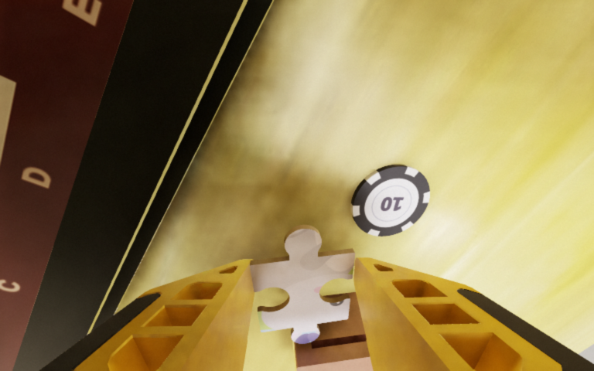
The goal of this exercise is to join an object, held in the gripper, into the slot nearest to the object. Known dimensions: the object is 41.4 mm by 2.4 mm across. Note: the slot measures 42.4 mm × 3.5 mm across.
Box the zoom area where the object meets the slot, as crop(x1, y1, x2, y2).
crop(180, 41, 510, 371)
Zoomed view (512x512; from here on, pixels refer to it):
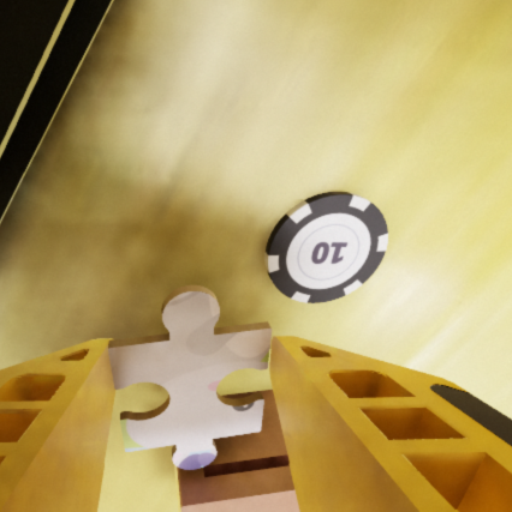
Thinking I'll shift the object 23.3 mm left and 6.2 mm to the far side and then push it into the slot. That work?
No. That move goes the wrong way. Shift the object 23.3 mm right and 6.2 mm to the far side. Then push it straight in.
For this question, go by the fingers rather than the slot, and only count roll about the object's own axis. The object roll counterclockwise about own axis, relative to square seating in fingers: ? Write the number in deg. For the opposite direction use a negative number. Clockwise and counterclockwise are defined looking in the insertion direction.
7
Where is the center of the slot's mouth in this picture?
(267, 463)
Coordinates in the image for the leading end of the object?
(194, 465)
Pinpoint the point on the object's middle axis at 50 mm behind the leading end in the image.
(191, 352)
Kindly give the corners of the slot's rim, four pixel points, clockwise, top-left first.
(202, 466), (326, 449), (331, 459), (204, 477)
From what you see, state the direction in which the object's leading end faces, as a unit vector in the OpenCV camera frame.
[0.03, 0.89, 0.45]
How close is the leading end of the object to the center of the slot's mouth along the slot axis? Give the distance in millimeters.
2.8 mm
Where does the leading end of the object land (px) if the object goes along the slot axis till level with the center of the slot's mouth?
(194, 470)
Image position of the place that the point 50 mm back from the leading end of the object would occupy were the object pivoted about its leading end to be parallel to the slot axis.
(191, 349)
